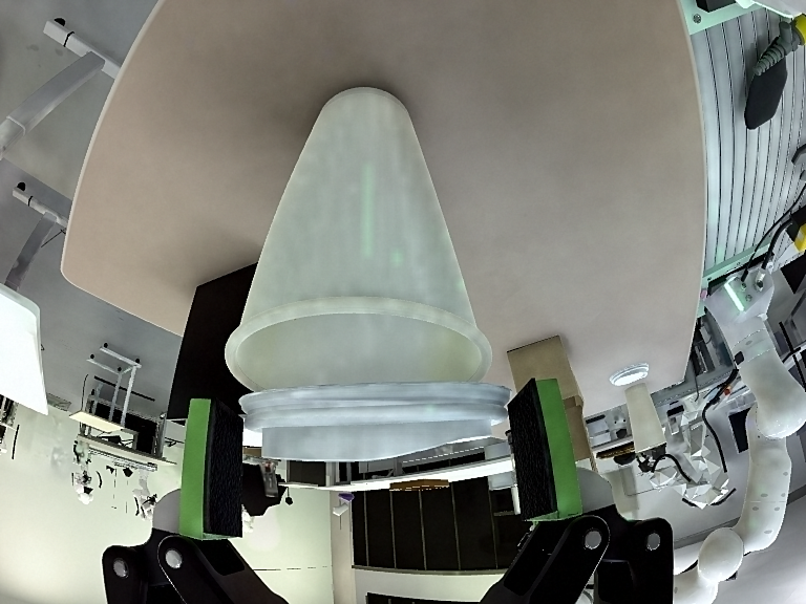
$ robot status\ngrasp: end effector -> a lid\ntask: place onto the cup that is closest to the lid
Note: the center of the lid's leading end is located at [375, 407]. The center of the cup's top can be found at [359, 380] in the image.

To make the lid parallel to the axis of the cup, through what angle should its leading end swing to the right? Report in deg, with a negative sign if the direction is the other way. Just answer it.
0.9
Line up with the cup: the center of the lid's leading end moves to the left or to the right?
Left
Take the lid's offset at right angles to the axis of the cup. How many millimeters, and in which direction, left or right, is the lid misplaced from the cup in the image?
5 mm, right
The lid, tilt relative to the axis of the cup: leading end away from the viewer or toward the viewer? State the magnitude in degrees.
Toward, 9.6°
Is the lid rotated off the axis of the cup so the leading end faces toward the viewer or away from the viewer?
Toward
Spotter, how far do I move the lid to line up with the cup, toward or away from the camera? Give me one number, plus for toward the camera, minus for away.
+8 mm
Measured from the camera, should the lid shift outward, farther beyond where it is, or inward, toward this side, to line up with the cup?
Inward
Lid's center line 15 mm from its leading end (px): [377, 450]
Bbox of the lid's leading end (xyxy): [239, 380, 511, 420]
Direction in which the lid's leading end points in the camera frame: [-0.06, -0.91, 0.41]
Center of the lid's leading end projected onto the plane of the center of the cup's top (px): [375, 387]
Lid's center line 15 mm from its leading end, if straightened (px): [377, 450]
